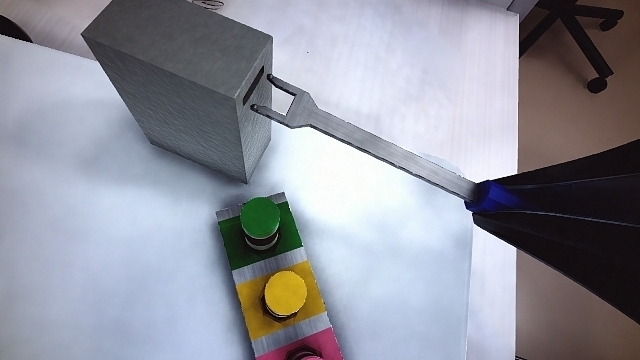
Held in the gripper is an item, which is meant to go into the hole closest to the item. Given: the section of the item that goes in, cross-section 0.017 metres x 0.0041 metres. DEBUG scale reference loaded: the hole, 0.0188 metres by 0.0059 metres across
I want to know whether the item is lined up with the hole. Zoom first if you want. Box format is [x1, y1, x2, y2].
[200, 0, 420, 220]
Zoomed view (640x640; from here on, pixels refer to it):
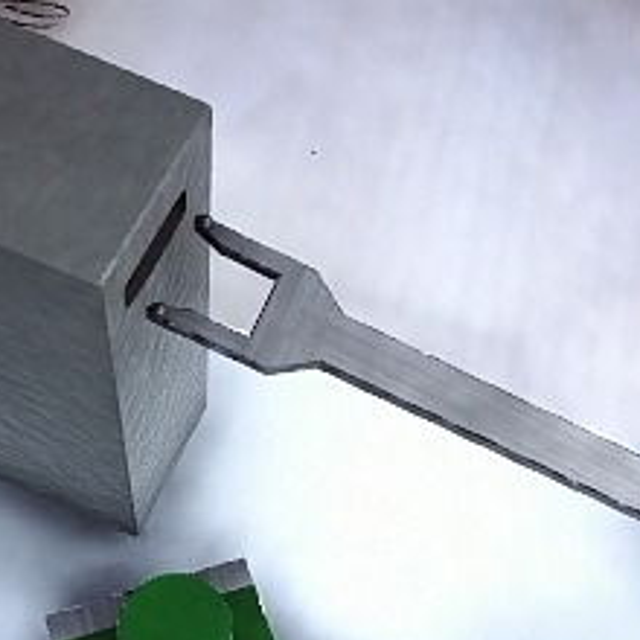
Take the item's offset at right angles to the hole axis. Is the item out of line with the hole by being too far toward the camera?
No
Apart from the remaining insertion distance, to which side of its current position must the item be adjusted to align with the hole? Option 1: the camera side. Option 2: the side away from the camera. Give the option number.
1
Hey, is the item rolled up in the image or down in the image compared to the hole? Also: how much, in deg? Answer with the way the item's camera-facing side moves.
down, 9°
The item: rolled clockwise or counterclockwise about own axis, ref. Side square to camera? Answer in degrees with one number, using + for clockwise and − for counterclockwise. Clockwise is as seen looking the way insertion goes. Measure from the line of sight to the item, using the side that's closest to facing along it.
23
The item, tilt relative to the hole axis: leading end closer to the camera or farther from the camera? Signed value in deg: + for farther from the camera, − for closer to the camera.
-5
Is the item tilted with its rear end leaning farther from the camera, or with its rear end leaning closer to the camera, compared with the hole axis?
farther
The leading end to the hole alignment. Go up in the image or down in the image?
up
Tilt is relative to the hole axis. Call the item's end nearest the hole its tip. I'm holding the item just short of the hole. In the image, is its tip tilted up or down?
Up
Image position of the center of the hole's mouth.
[156, 249]
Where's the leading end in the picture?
[171, 263]
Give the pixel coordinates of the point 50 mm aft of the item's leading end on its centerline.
[501, 420]
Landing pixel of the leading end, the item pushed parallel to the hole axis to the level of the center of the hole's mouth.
[157, 258]
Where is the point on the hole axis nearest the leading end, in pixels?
[170, 255]
